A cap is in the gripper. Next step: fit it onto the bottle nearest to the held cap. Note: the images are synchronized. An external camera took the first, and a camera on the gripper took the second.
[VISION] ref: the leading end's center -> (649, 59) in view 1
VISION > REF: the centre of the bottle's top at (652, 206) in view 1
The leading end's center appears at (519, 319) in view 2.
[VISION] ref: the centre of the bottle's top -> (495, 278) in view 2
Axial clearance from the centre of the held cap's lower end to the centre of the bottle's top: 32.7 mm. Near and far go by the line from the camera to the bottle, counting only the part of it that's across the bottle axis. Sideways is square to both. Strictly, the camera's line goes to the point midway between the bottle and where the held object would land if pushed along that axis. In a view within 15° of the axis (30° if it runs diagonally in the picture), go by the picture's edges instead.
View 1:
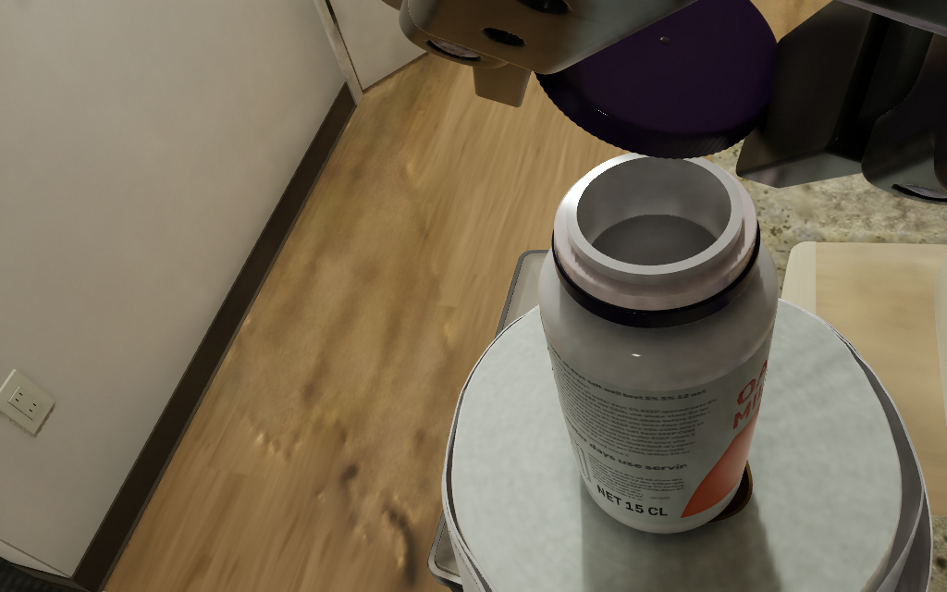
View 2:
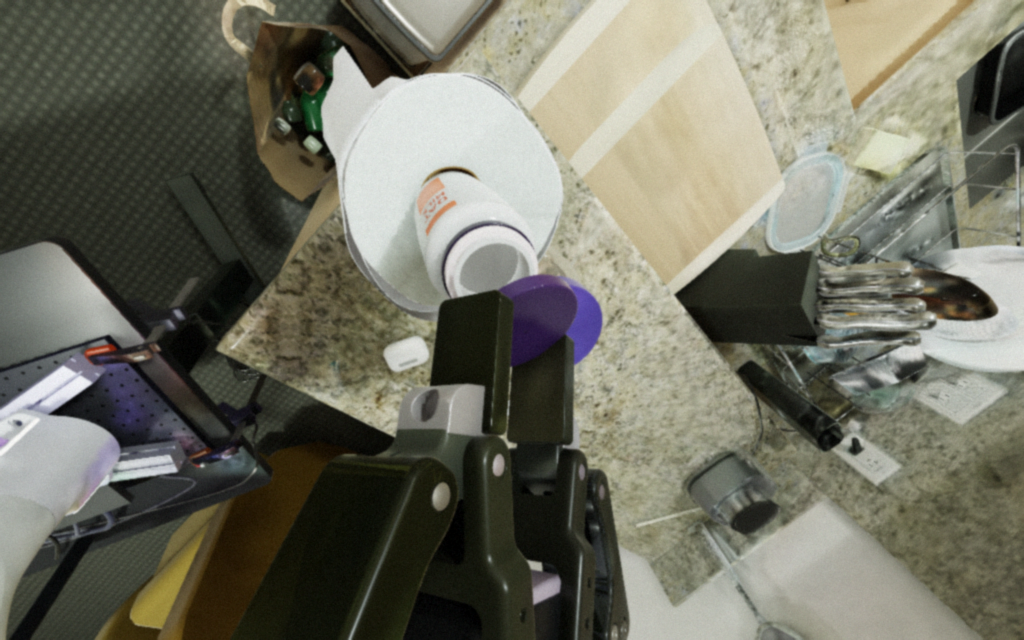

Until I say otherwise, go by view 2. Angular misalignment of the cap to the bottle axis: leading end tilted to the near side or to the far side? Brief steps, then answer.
If it were straight, the cap would be seen about 34° from end-on
It's seen about 56° from end-on
Its rear end leans 56 - 34 = 22° to the far side, so its leading end points to the near side
=> Near side

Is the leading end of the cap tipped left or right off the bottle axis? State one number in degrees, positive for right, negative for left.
-1

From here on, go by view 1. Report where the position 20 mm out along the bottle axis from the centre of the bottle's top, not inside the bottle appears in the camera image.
(649, 123)

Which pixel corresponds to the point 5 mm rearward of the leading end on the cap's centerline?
(660, 34)

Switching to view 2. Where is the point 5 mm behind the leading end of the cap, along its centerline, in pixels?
(526, 330)

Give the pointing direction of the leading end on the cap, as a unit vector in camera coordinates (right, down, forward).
[-0.43, -0.71, 0.56]

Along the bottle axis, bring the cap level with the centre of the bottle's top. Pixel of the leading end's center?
(495, 278)

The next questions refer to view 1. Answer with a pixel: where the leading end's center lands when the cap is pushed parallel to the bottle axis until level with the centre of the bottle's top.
(652, 207)

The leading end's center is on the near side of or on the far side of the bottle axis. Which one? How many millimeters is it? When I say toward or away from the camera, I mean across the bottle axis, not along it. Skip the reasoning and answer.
0.1 mm to the near side
